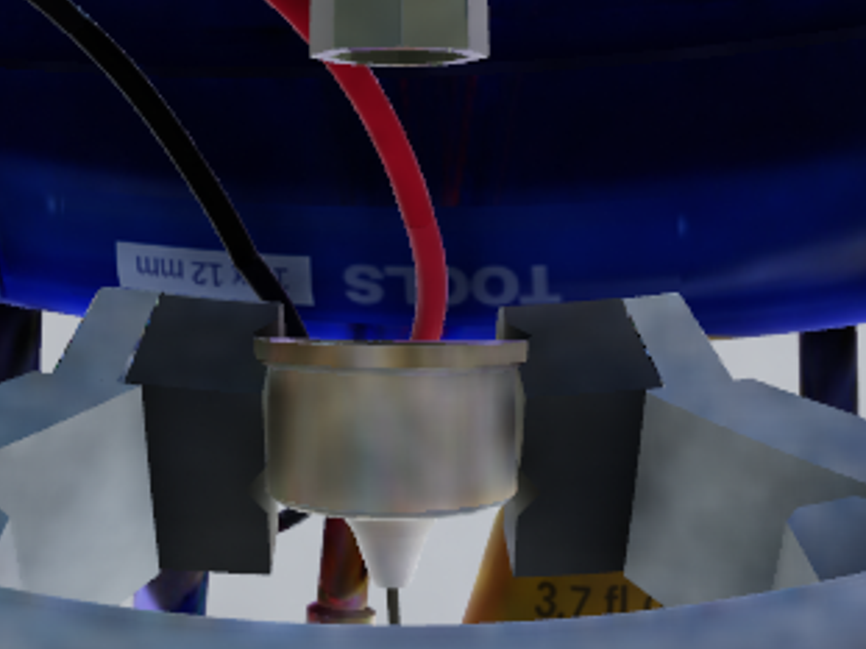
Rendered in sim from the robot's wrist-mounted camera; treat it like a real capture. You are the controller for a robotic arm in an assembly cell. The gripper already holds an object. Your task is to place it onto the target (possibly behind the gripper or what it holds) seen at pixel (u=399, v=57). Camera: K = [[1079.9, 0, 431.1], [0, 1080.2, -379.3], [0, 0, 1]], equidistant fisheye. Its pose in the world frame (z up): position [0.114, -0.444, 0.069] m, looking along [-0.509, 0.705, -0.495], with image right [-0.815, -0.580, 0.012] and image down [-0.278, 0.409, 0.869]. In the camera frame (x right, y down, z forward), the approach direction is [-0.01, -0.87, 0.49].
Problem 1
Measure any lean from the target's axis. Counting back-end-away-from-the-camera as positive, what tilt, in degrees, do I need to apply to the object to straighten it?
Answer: 7 degrees
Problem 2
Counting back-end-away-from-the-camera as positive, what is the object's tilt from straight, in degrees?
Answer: -7 degrees
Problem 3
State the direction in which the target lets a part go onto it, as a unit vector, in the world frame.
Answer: [0.00, 0.00, -1.00]
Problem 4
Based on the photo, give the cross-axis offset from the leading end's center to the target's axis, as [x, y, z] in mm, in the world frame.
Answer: [-1.7, 1.1, 0.0]
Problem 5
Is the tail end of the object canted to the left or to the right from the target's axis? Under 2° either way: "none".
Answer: none
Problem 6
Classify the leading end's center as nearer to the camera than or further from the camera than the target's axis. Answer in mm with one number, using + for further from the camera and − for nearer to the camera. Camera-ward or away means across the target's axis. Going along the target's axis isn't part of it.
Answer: -2
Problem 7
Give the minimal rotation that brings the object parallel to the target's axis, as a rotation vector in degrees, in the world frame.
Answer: [-6, -5, 0]
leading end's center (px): [391, 343]
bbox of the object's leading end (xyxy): [254, 338, 527, 346]
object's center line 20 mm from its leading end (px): [391, 594]
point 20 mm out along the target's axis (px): [401, 310]
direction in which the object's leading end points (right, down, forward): [-0.01, -0.80, 0.60]
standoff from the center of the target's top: 22 mm
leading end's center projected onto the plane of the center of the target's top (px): [389, 54]
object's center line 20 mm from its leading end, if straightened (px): [394, 584]
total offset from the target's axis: 2 mm
